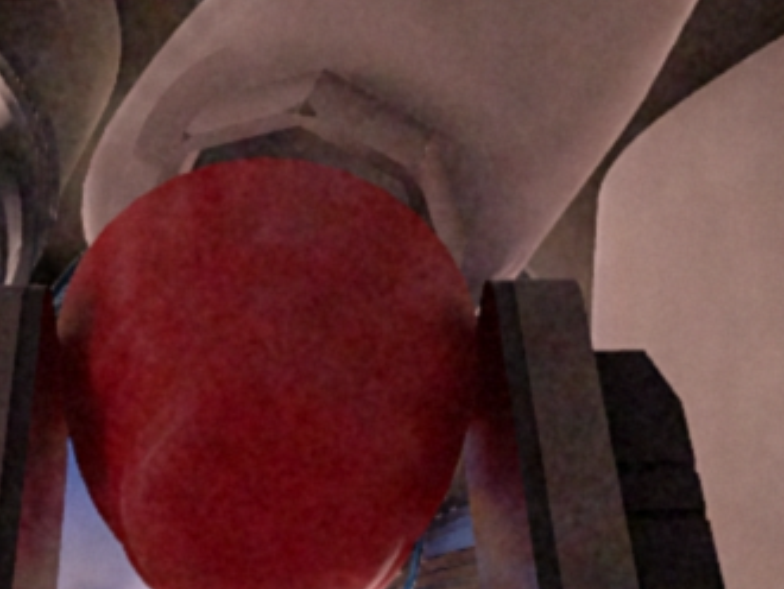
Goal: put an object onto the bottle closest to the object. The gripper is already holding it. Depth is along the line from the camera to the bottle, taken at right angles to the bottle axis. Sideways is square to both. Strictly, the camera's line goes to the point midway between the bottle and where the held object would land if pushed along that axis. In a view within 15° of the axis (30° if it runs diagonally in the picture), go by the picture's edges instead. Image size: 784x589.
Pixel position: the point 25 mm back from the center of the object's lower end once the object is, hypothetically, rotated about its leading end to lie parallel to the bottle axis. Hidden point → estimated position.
(194, 520)
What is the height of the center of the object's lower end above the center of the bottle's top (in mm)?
8.2 mm
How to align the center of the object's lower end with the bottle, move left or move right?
Left
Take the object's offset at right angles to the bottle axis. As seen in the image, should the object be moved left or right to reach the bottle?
Left
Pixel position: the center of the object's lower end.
(267, 359)
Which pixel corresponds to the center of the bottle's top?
(285, 266)
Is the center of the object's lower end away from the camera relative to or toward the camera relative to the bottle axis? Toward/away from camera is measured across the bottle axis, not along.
Away
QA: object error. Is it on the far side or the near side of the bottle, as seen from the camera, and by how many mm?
Far side, 4.4 mm
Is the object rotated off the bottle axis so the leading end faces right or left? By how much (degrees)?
Left, 9°
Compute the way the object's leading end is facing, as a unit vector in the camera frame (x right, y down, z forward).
[-0.01, -0.36, 0.93]
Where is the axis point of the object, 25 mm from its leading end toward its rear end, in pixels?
(267, 496)
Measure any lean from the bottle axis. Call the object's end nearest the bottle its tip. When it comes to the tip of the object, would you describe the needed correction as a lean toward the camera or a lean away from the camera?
Toward
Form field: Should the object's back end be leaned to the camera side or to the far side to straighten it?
The back end should be leaned 9° to the far side.
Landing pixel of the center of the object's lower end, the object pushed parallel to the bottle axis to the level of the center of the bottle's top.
(287, 317)
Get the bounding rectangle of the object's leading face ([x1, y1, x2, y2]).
[56, 154, 478, 546]
